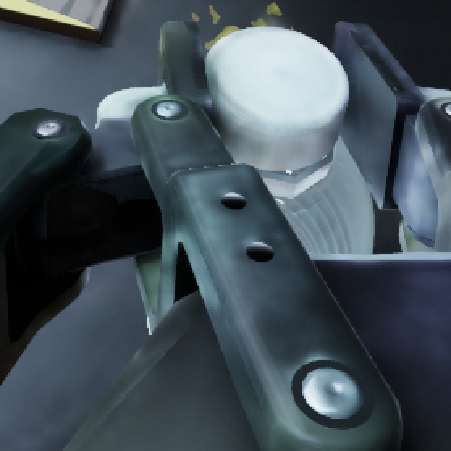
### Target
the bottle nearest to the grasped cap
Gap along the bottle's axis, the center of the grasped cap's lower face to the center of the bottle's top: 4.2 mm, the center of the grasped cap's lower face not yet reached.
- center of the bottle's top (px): [280, 128]
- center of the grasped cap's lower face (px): [268, 113]
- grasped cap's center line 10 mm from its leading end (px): [274, 79]
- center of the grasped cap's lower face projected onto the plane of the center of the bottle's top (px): [266, 122]
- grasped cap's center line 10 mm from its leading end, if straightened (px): [273, 90]

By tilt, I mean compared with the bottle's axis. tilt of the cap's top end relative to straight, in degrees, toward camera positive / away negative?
-15°

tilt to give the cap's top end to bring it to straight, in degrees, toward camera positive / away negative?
+15°

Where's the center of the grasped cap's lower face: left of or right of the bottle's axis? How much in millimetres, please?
left, 3.1 mm

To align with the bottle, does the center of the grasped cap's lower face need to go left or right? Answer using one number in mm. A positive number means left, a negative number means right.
-3.1
